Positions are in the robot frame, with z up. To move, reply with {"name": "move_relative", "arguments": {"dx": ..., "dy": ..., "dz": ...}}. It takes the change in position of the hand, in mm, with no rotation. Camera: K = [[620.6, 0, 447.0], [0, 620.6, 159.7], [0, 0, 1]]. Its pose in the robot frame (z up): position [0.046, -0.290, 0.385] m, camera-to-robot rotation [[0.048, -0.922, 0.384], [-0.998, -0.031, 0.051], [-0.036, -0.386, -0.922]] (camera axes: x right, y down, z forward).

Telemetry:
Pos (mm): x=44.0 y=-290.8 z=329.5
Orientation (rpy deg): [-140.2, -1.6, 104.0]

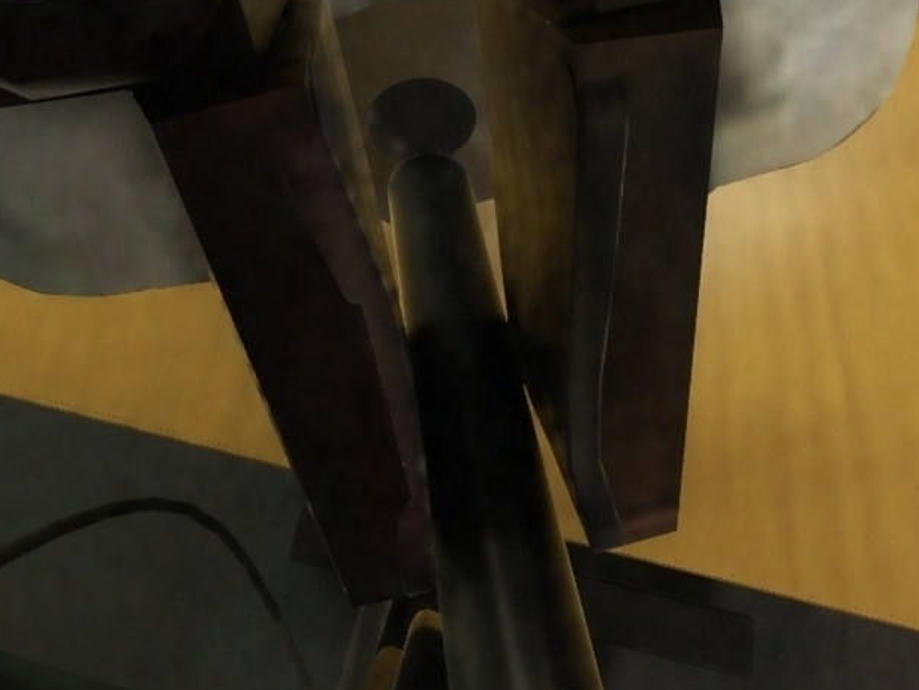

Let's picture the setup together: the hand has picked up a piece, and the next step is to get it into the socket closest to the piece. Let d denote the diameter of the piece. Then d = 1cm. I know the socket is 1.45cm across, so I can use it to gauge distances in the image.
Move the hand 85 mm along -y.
{"name": "move_relative", "arguments": {"dx": 0.0, "dy": -85.0, "dz": 0.0}}

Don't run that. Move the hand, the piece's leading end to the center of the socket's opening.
{"name": "move_relative", "arguments": {"dx": 8.1, "dy": 1.3, "dz": -2.8}}
